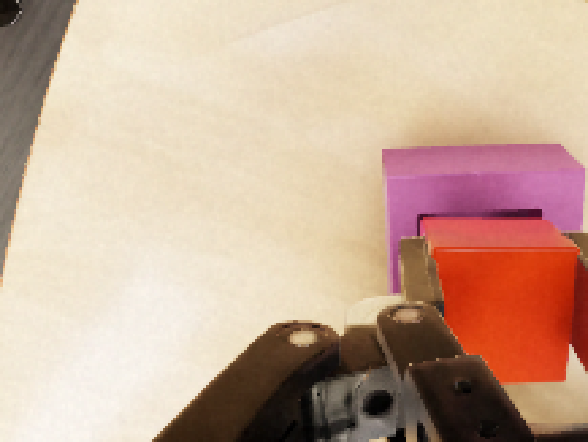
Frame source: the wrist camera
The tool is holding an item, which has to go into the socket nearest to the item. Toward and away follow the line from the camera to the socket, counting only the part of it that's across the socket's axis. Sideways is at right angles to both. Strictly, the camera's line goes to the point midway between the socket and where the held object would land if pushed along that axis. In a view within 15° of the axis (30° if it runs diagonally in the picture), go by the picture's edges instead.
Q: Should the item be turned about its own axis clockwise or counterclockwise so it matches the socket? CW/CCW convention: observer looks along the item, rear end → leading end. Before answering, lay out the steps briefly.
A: Across its leading end, its midline runs from (419, 280) to (544, 280)
Matched to the socket, that would run from (419, 284) to (544, 276)
So it's rolled about 3° clockwise
Answer: counterclockwise
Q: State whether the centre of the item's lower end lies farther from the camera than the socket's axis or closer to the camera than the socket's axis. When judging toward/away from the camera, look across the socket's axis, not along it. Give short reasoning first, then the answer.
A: Leading end at (482, 280), socket at (479, 268)
Gap along the axis ≈ 11.0 mm
Pushed straight in, it lands at (475, 262)
Its miss has a component of 7.7 px closer to the camera
Scale that way ≈ 3.28 px/mm
Offset = 7.7 / 3.28 = 2.3 mm
Answer: closer
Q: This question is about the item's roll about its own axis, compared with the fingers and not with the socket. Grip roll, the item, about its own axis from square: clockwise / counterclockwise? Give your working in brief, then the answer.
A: Across its leading end, its midline runs from (419, 280) to (544, 280)
Square in the fingers, that would run from (419, 283) to (544, 277)
So it's rolled about 2° clockwise
Answer: clockwise
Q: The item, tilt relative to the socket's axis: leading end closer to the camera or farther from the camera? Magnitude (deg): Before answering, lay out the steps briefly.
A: Leading end at (482, 280)
20 mm back along its center line: (497, 308)
If it were straight, that would be at (498, 319)
The difference has a component of 9.6 px closer to the camera
At about 3.69 px/mm, that's 9.6 / 3.69 = 2.6 mm
Its rear end leans asin(2.6 / 20) = 7° that way, so its leading end points farther from the camera
Answer: 7 deg farther
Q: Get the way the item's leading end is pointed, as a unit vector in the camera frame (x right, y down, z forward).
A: [-0.07, -0.38, 0.92]
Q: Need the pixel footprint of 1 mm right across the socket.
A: 3.7
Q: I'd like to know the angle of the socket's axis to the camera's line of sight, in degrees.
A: 28
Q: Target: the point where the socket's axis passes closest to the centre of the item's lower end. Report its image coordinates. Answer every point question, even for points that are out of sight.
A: (486, 287)
